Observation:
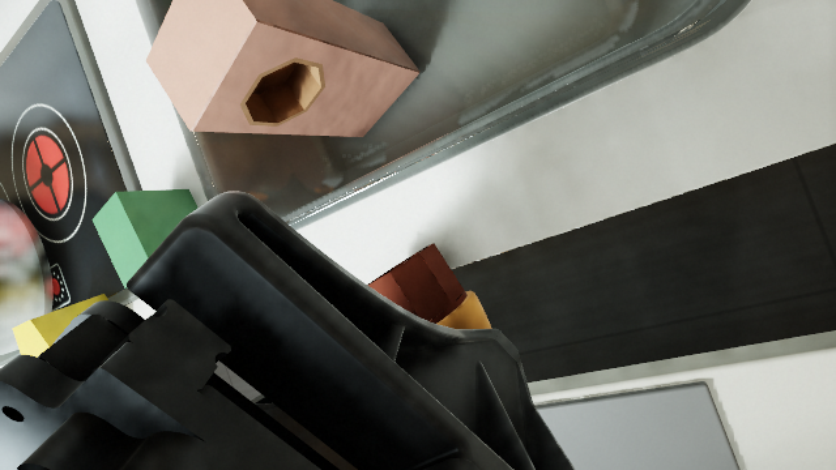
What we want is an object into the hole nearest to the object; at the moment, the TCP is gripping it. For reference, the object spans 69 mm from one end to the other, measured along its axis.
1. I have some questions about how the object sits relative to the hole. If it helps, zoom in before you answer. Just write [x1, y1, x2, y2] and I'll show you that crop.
[190, 40, 550, 400]
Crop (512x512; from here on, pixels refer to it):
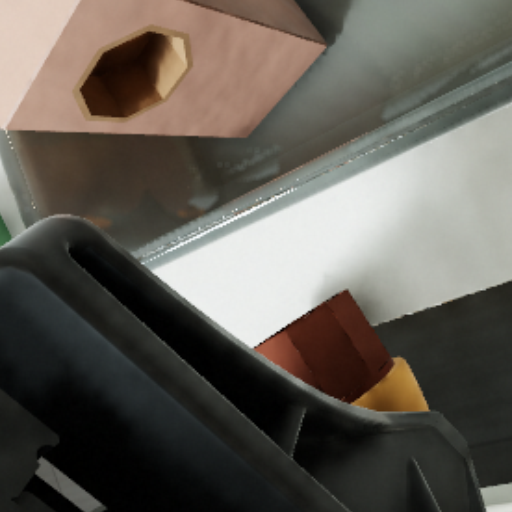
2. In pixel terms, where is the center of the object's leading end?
[294, 319]
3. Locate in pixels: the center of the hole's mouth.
[136, 77]
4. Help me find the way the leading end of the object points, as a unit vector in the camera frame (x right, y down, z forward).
[-0.56, -0.83, 0.02]
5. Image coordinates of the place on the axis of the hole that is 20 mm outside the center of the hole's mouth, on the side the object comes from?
[174, 132]
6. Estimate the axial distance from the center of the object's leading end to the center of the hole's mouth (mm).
82 mm
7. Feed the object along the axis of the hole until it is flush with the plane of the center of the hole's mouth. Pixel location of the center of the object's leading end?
[131, 81]
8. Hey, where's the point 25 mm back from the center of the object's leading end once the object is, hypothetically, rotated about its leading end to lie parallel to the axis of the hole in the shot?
[350, 400]
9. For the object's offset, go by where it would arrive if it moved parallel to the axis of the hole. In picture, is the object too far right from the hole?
No
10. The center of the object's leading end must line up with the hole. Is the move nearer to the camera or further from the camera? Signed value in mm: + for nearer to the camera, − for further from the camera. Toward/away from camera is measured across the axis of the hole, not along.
0
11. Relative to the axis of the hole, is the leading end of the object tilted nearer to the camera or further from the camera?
nearer
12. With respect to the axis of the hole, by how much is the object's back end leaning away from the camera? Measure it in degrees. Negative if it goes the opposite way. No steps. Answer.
8
